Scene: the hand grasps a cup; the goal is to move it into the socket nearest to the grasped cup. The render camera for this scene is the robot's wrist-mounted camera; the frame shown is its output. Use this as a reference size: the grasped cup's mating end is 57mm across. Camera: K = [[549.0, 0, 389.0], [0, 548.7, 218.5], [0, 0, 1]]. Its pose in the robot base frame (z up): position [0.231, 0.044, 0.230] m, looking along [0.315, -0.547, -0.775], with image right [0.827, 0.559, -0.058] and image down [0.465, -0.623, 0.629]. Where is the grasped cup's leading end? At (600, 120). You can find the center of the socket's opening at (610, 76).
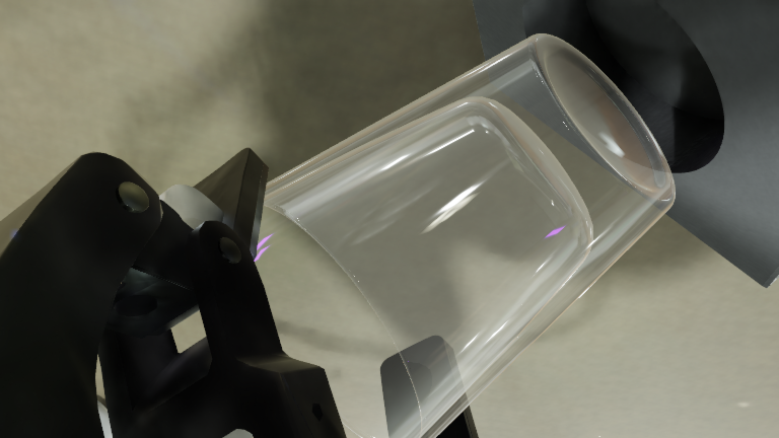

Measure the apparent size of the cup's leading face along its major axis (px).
221 px
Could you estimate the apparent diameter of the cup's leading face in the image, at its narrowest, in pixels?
62 px
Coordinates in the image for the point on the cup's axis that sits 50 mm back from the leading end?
(430, 246)
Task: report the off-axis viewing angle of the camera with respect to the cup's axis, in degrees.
75.2 degrees
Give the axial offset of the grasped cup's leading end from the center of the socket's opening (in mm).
8.9 mm
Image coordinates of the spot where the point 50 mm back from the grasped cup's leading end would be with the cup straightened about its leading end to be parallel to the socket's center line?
(438, 257)
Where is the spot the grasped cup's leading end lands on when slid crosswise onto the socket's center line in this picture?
(582, 100)
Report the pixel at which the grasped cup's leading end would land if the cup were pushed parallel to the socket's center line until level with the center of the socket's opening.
(628, 96)
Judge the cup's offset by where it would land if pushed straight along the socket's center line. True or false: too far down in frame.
True
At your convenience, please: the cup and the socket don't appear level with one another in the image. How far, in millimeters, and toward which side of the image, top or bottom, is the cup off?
Toward the bottom, 6.3 mm
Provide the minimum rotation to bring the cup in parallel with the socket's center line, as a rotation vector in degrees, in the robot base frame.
[-11, 3, -3]
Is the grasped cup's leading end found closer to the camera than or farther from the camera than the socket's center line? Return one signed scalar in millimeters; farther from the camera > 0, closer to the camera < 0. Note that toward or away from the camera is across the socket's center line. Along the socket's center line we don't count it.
-0.1
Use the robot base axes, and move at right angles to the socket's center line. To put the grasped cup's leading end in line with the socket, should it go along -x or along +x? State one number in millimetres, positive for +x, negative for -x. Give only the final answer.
-5.3
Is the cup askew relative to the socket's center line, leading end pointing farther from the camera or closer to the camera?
closer
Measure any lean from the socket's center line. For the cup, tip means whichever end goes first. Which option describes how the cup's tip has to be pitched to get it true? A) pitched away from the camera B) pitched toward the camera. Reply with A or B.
A
